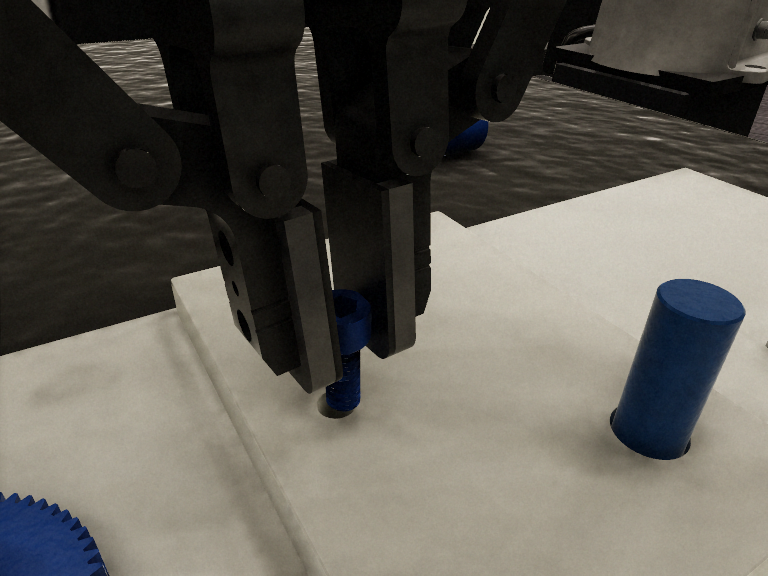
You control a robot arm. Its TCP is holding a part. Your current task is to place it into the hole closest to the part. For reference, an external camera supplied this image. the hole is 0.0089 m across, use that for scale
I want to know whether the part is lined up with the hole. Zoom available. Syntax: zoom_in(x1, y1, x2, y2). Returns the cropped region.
zoom_in(260, 260, 480, 480)
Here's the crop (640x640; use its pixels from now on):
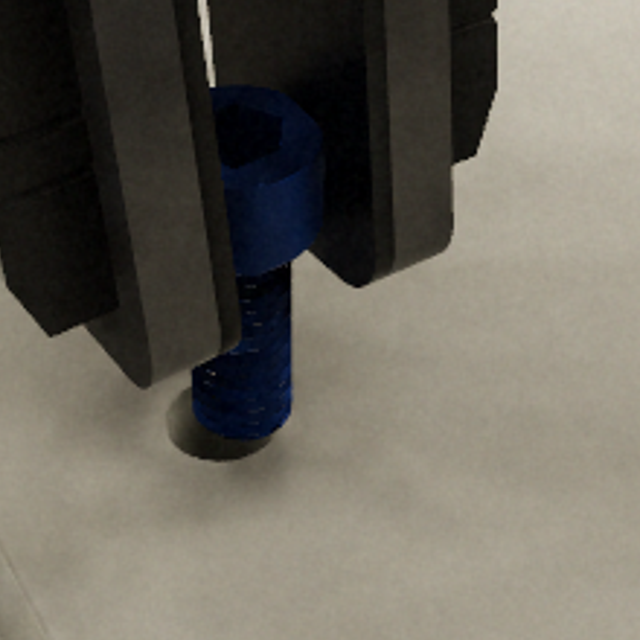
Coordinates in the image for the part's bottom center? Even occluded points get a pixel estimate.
[242, 406]
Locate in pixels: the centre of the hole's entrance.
[222, 417]
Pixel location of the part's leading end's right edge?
[293, 404]
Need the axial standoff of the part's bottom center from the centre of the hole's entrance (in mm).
4.3
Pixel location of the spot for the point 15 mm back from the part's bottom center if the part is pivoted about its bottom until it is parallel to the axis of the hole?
[238, 255]
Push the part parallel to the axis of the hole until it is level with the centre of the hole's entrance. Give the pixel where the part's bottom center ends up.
[243, 446]
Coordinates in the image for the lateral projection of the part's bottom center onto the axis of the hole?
[221, 378]
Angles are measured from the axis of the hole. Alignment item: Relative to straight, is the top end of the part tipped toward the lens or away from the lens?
The top end is tipped 2.0° toward the lens.
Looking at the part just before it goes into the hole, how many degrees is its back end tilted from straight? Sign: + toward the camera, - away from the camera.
+2.0°
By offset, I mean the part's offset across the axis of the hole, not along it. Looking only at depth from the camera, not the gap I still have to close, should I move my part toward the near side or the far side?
Toward the far side.
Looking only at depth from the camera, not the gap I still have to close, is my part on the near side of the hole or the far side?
It's on the near side.
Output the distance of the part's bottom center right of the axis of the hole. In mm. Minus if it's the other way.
1.6
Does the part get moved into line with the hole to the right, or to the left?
left
